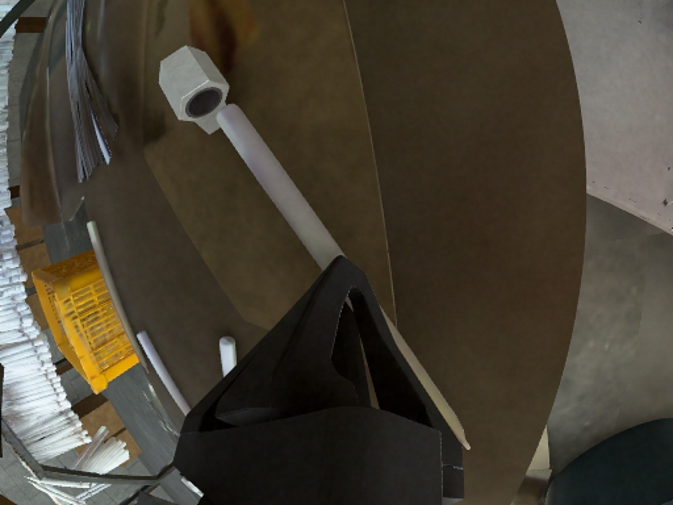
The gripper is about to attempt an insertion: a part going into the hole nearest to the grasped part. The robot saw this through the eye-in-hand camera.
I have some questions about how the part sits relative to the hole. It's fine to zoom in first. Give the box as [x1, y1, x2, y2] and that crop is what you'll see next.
[140, 70, 290, 220]
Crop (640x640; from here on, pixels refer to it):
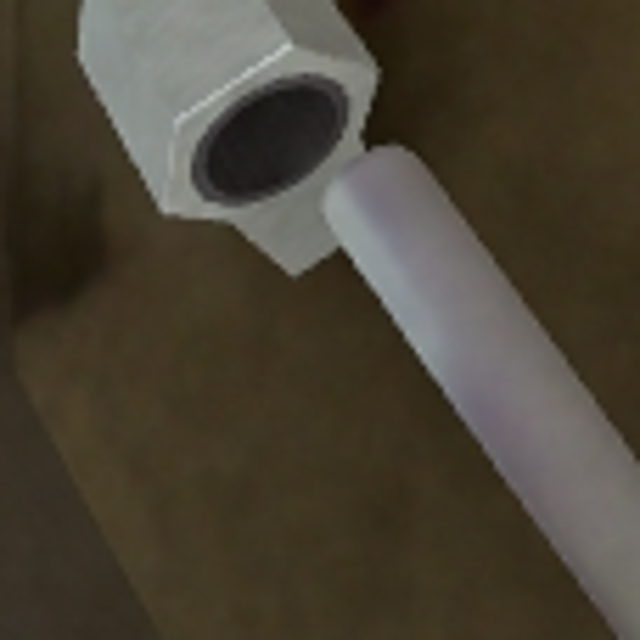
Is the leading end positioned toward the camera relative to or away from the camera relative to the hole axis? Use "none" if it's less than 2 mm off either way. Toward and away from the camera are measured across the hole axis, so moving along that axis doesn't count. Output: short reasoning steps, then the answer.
Leading end at [364, 177], hole at [271, 141]
Gap along the axis ≈ 14.7 mm
Pushed straight in, it lands at [307, 91]
Its miss has a component of 21.7 px toward the camera
Scale that way ≈ 5.1 px/mm
Offset = 21.7 / 5.1 = 4.3 mm
Answer: Toward
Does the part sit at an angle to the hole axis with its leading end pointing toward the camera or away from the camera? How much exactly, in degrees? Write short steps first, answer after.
If it were straight, the part would be seen about 56° from end-on
It's seen about 56° from end-on
Its back end leans 56 - 56 = 0°
Answer: 0°
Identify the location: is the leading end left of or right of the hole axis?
Right
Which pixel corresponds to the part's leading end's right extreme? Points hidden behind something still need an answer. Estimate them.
[409, 147]
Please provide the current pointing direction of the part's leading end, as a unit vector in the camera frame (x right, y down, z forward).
[-0.58, -0.81, 0.01]
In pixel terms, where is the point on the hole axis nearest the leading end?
[326, 228]
